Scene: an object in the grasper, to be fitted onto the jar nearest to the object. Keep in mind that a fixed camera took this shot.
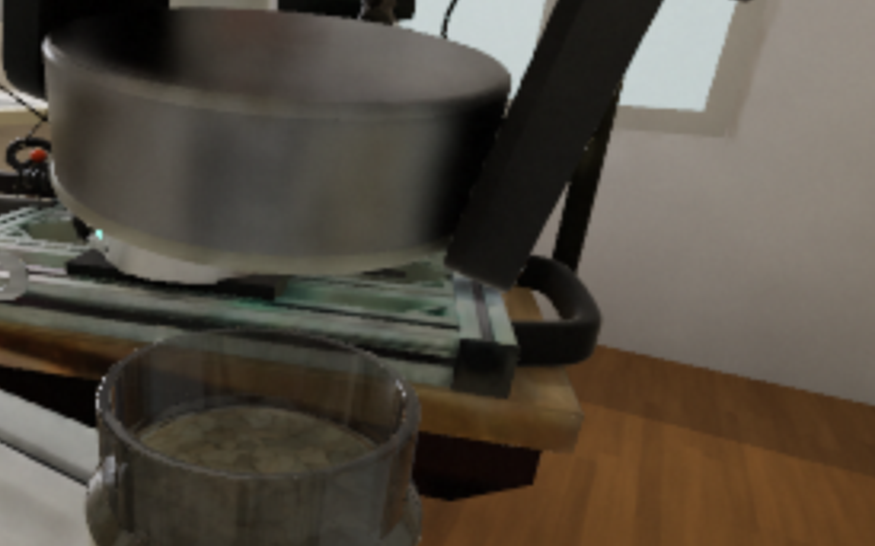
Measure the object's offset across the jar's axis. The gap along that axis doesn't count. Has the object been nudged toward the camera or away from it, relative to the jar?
Away from it
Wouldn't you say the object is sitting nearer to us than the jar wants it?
No
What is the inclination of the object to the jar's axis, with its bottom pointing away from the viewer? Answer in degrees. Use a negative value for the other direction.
10.4
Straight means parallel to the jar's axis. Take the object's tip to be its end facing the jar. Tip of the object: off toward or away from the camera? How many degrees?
Away, 10.4°
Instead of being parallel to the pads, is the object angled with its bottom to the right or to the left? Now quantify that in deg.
right, 8.1°
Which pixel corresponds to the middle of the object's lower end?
(267, 178)
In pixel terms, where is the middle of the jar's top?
(258, 387)
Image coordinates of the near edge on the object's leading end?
(260, 278)
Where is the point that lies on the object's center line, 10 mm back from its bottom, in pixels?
(275, 82)
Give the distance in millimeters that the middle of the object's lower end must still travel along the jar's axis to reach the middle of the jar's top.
25 mm
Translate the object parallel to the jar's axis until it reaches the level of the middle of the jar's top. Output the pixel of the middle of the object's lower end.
(258, 378)
